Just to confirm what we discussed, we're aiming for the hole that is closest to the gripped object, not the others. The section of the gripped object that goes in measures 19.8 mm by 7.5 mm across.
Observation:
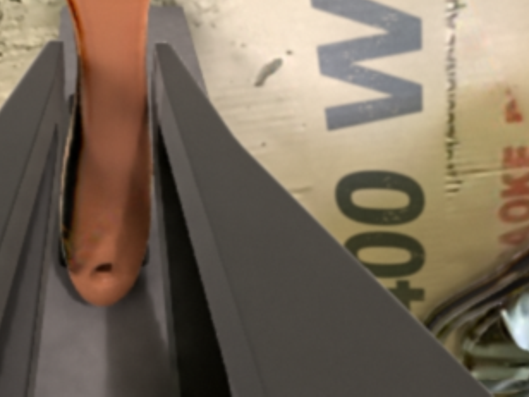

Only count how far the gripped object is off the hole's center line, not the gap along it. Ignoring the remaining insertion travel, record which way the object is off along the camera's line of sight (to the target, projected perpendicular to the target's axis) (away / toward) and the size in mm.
Toward, 12 mm
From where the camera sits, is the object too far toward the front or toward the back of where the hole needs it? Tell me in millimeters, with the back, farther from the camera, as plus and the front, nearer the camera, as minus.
-12 mm
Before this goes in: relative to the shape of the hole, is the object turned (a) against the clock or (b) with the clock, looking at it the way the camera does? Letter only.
a
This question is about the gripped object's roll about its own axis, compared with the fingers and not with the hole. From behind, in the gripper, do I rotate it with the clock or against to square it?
with
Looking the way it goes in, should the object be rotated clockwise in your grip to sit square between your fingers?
Yes
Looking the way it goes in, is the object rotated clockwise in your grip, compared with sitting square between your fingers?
No
